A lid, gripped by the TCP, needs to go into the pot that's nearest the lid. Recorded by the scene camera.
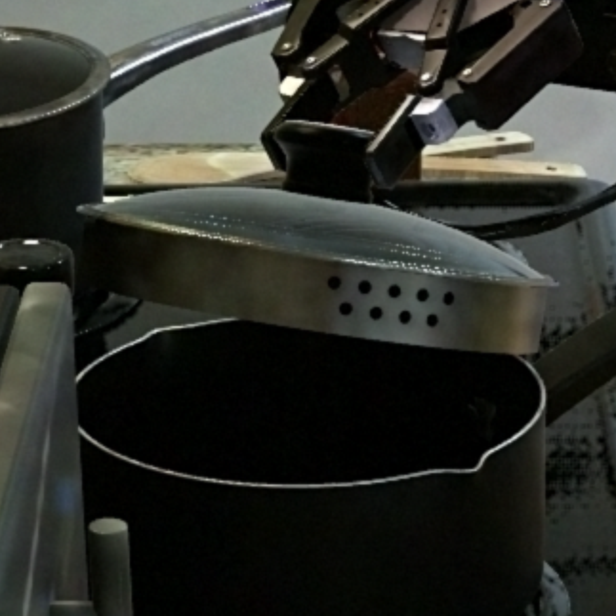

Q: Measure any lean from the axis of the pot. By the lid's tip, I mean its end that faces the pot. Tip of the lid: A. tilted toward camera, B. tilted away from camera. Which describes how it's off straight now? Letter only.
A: A

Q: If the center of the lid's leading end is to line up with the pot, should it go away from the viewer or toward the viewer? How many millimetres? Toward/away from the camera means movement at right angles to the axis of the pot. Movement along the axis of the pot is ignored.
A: Hard to tell from this view: probably between 7.0 mm toward and 3.0 mm away. I'd look again from closer, or from another side.

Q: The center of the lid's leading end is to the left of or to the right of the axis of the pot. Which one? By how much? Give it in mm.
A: Right, 0.9 mm

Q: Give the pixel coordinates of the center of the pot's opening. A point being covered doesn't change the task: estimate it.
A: (306, 395)

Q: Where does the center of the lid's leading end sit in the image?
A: (307, 315)

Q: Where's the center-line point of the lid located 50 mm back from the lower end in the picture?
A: (325, 198)

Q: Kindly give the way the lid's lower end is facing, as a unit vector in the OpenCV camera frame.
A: [-0.16, 0.99, 0.04]

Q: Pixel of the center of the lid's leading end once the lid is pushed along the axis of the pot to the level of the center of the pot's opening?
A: (308, 395)

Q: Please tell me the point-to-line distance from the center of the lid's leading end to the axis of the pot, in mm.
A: 1.0 mm

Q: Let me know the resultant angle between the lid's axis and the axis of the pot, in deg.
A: 19°
